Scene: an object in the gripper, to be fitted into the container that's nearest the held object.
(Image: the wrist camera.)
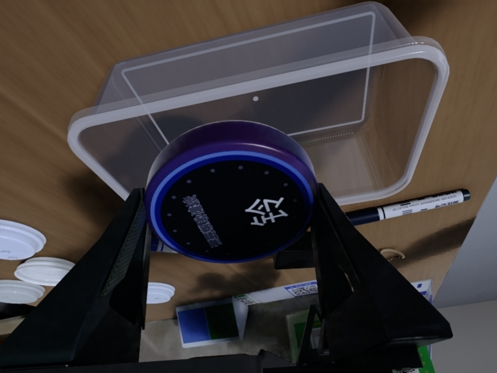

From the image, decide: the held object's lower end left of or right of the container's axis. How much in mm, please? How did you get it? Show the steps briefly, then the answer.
Leading end at [232, 186], container at [262, 169]
Gap along the axis ≈ 28.1 mm
Pushed straight in, it lands at [231, 146]
Its miss has a component of 29.7 px left
Scale that way ≈ 1.68 px/mm
Offset = 29.7 / 1.68 = 17.7 mm
Final answer: 17.7 mm left
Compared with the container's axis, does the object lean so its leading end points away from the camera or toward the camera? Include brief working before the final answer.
If it were straight, the object would be seen about 55° from end-on
It's seen about 40° from end-on
Its back end leans 55 - 40 = 15° toward the camera, so its leading end points away from the camera
Final answer: away
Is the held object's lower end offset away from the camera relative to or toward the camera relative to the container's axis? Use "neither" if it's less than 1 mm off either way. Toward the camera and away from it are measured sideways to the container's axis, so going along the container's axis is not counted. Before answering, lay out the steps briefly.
Leading end at [232, 186], container at [262, 169]
Gap along the axis ≈ 28.1 mm
Pushed straight in, it lands at [231, 146]
Its miss has a component of 25.3 px toward the camera
Scale that way ≈ 1.09 px/mm
Offset = 25.3 / 1.09 = 23.2 mm
Final answer: toward
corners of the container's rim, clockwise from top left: [57, 133], [453, 49], [402, 193], [162, 233]
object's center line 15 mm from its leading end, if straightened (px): [233, 212]
